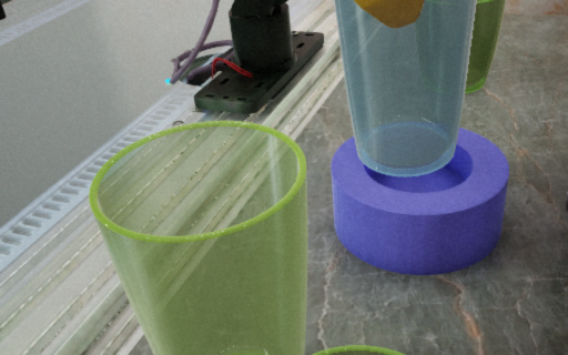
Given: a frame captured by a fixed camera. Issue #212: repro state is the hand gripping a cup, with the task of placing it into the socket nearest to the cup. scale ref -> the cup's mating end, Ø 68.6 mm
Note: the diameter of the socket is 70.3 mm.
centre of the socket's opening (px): (417, 162)
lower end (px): (405, 149)
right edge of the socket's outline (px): (473, 163)
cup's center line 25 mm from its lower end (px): (405, 117)
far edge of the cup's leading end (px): (406, 124)
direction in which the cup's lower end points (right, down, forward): [0.12, 0.80, 0.58]
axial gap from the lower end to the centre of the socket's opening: 0.004 m
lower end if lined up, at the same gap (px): (417, 157)
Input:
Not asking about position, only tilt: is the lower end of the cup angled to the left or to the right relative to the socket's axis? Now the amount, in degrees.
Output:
1 deg right
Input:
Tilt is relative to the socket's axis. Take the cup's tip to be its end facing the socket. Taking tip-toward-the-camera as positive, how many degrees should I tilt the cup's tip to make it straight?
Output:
3 degrees
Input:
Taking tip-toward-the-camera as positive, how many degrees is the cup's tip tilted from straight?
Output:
-3 degrees
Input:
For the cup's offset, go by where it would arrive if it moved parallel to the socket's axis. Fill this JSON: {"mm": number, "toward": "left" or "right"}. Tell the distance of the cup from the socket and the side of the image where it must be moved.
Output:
{"mm": 8, "toward": "right"}
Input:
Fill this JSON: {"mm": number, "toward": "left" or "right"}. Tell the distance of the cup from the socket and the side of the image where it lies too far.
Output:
{"mm": 8, "toward": "left"}
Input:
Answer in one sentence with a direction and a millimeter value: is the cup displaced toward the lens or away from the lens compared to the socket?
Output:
It is displaced 10 mm away from the lens.
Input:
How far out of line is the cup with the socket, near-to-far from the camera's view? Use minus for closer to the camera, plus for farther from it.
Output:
+10 mm
